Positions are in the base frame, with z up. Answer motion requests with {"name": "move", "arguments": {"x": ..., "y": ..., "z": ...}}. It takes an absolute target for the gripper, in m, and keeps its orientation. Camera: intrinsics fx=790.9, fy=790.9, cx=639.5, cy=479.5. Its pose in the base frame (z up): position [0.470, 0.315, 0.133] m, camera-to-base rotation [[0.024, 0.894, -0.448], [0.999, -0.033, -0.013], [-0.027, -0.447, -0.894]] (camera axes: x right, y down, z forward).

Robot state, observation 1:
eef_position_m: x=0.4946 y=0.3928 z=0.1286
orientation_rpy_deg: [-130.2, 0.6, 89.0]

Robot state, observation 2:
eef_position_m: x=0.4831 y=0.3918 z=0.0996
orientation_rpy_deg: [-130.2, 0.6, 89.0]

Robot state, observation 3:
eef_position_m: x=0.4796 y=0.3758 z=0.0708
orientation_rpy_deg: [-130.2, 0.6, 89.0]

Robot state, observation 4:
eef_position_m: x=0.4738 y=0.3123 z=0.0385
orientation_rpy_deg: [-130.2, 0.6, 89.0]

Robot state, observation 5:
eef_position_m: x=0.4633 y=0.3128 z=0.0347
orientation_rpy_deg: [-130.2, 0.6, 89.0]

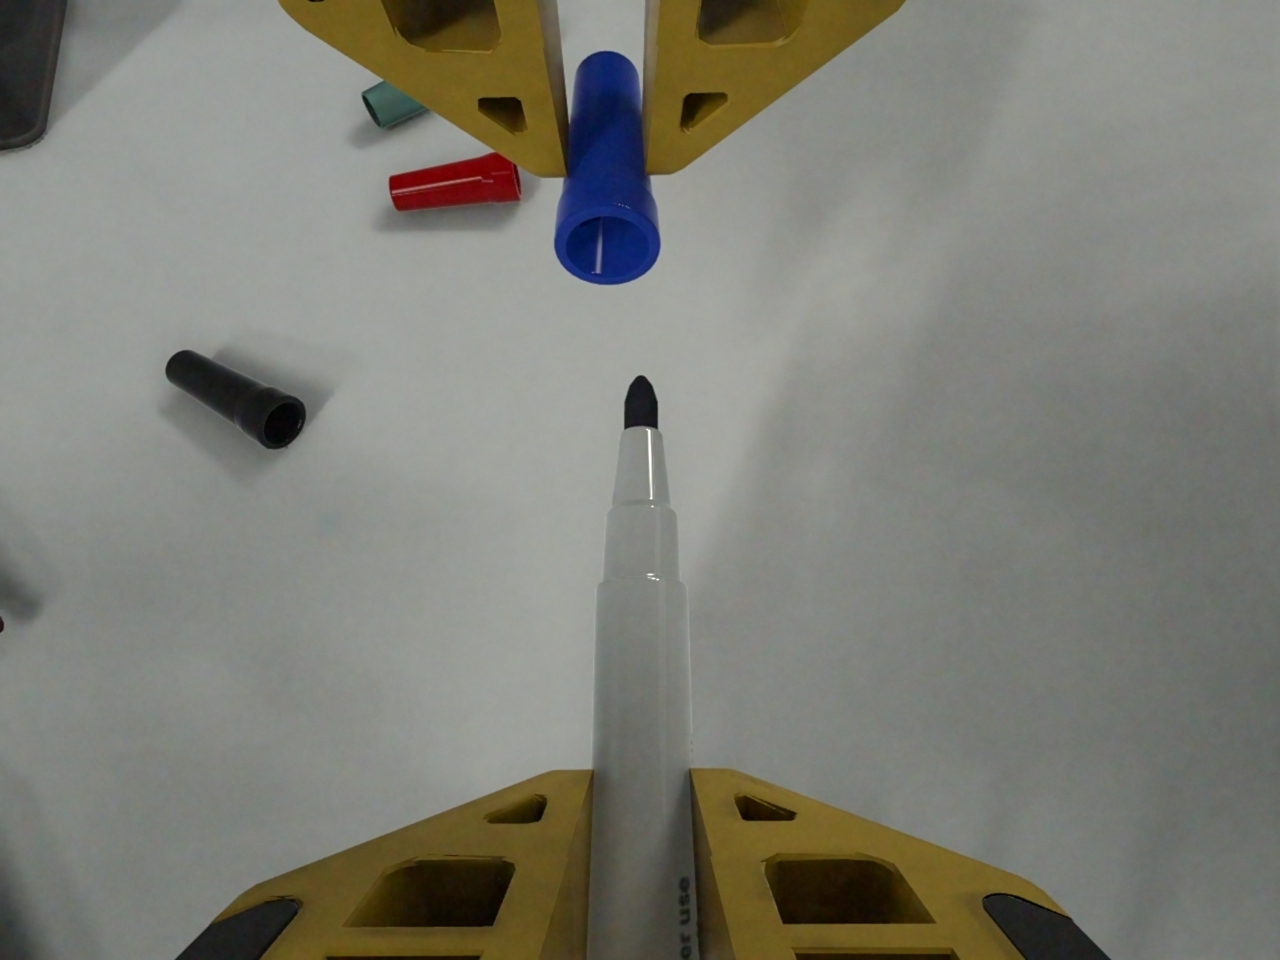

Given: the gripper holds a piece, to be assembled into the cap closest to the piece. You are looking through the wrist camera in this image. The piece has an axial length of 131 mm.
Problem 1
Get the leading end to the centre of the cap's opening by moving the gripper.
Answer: {"name": "move", "arguments": {"x": 0.4512, "y": 0.3090, "z": 0.0463}}
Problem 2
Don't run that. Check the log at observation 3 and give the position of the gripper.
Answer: x=0.4796 y=0.3758 z=0.0708
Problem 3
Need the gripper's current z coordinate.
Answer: 0.0347 m
